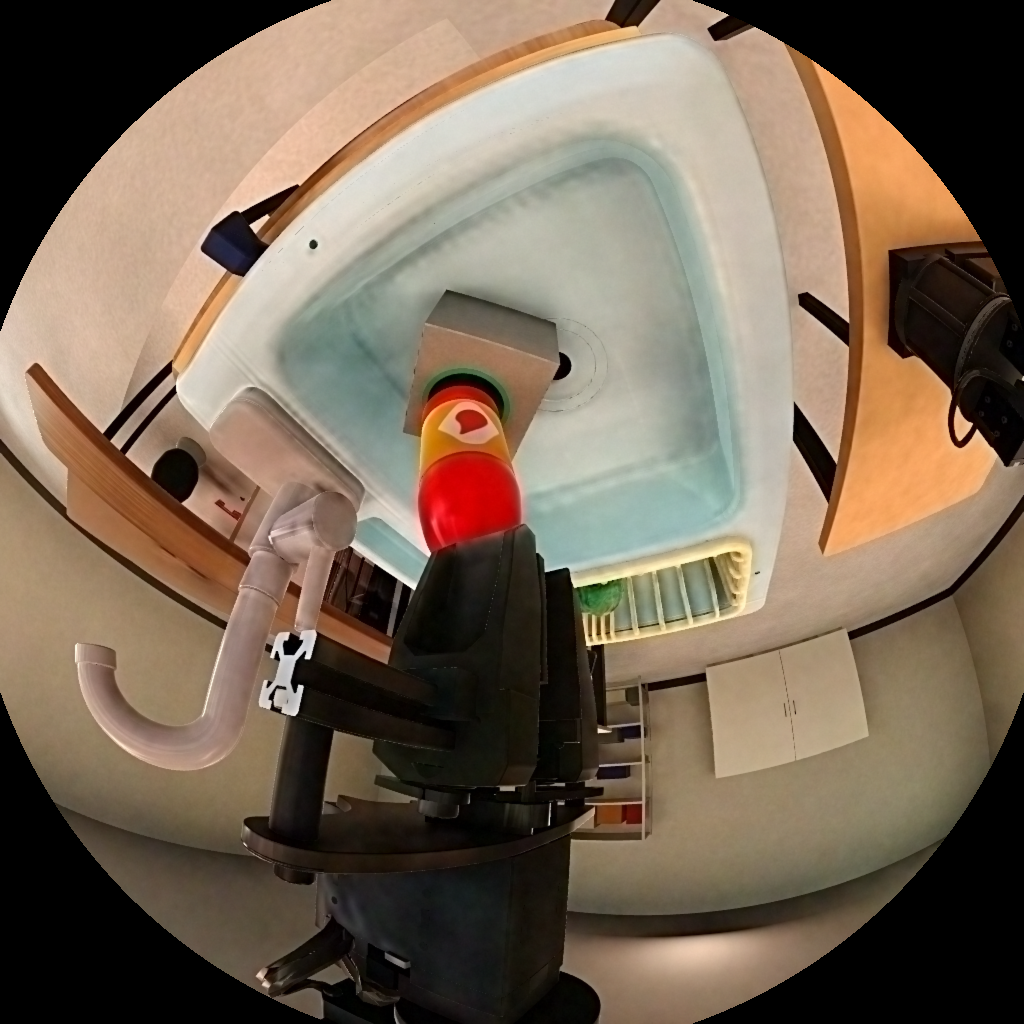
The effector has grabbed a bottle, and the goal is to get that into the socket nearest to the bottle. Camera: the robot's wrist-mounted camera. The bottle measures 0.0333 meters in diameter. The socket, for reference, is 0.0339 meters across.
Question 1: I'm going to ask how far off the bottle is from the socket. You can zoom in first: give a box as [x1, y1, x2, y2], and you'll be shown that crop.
[300, 320, 570, 590]
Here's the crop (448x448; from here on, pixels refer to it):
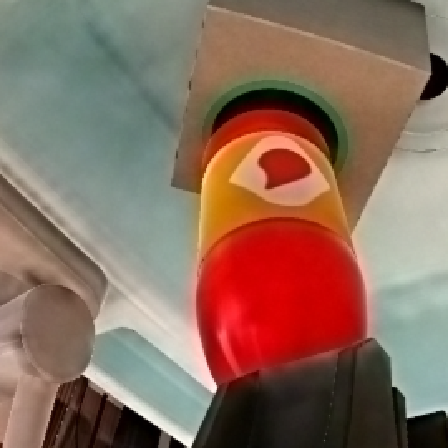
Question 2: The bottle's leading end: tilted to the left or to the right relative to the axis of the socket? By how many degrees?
left, 10°
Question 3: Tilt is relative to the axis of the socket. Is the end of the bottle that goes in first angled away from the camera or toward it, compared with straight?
away
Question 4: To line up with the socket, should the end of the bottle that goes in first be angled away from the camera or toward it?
toward
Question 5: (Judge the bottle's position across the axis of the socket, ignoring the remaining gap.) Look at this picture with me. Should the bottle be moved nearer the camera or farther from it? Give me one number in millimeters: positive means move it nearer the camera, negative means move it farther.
+3.5 mm
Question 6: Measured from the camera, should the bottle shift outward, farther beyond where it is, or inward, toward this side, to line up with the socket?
Inward
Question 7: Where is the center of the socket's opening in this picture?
(274, 143)
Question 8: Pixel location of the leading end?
(266, 163)
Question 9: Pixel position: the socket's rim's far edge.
(262, 190)
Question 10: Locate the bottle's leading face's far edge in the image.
(255, 215)
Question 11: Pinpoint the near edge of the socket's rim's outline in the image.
(288, 90)
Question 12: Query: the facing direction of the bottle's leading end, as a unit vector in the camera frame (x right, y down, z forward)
[-0.16, -0.69, 0.70]
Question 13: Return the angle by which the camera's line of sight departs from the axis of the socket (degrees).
37°
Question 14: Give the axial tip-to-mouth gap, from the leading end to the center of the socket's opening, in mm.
4.8 mm
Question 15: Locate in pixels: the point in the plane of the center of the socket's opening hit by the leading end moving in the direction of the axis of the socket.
(268, 153)
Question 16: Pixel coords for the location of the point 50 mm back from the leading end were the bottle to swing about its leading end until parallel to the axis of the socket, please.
(230, 312)
